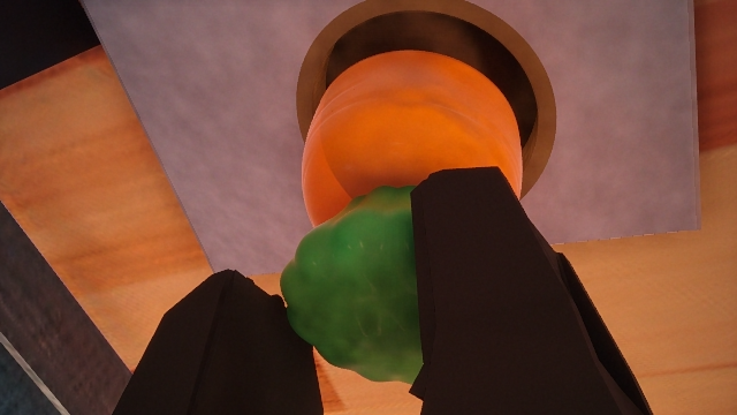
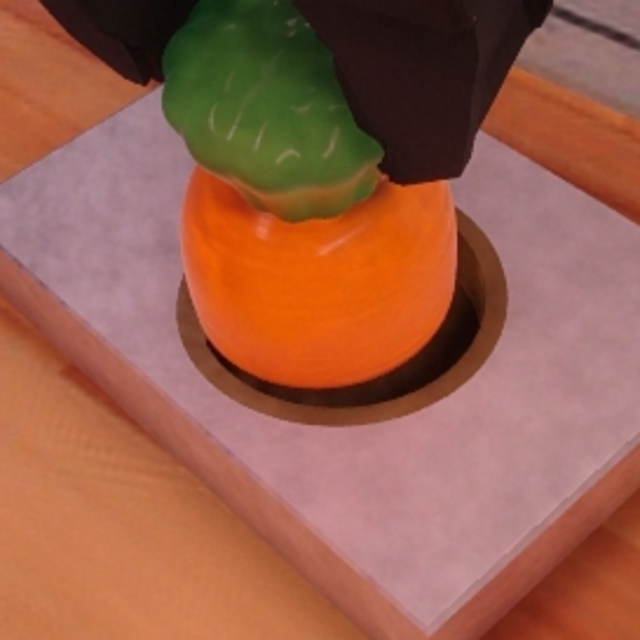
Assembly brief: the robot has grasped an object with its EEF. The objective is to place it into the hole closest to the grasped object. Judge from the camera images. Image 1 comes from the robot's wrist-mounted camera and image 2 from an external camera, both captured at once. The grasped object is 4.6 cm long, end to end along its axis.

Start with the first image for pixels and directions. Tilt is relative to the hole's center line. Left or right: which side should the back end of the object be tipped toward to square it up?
Left

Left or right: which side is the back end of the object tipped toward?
Right

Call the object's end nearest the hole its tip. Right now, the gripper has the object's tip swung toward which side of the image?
Left

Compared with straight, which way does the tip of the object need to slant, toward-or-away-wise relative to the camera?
Away from the camera

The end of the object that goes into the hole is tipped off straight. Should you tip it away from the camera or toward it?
away

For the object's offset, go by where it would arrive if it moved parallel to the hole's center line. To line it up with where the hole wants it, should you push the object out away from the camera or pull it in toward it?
Pull in

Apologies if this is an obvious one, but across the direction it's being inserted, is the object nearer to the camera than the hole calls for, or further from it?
further

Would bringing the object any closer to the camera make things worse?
No
